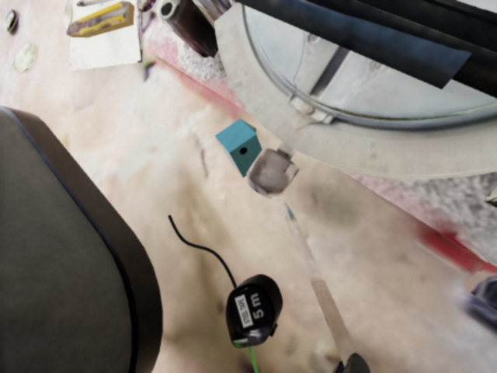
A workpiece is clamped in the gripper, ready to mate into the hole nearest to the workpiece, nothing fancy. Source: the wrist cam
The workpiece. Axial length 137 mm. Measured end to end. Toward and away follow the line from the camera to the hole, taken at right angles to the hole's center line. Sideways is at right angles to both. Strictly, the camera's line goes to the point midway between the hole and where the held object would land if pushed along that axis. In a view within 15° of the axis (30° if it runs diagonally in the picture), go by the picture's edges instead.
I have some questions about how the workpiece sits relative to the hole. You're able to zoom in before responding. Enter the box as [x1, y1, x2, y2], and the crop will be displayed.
[200, 130, 310, 240]
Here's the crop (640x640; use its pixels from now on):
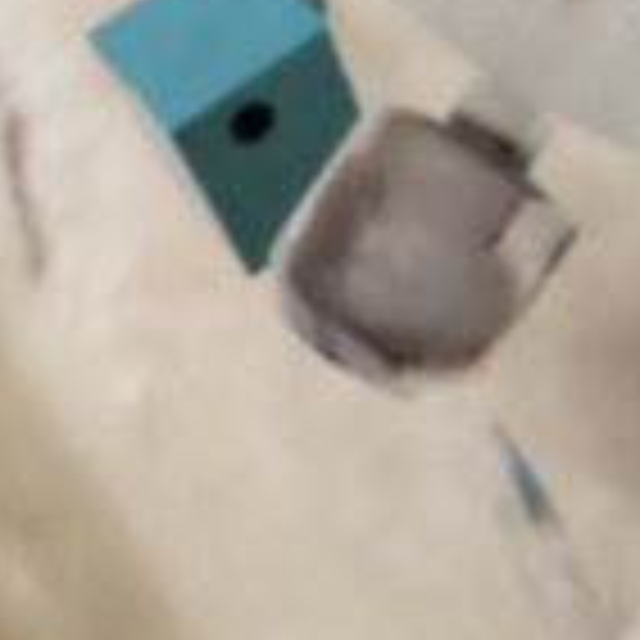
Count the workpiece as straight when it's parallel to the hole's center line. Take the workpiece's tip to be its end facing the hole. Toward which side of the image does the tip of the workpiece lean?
Right
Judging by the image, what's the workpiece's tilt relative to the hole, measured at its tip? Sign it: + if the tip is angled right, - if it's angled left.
11°
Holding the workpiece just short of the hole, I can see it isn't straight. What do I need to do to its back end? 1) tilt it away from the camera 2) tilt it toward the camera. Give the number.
1
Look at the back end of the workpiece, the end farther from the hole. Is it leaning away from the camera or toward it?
Toward it
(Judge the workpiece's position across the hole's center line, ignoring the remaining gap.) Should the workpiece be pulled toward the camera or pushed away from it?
pulled
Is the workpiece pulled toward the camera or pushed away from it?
pushed
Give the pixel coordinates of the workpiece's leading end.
[489, 428]
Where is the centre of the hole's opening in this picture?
[252, 122]
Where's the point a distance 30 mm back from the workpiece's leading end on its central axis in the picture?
[547, 561]
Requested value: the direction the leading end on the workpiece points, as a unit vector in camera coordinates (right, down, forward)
[-0.14, -0.54, 0.83]
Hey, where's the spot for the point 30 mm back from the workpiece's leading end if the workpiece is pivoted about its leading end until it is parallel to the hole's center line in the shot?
[615, 570]
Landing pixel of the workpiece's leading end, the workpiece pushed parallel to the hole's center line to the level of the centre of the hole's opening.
[238, 146]
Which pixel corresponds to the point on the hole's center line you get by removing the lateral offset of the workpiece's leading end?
[508, 402]
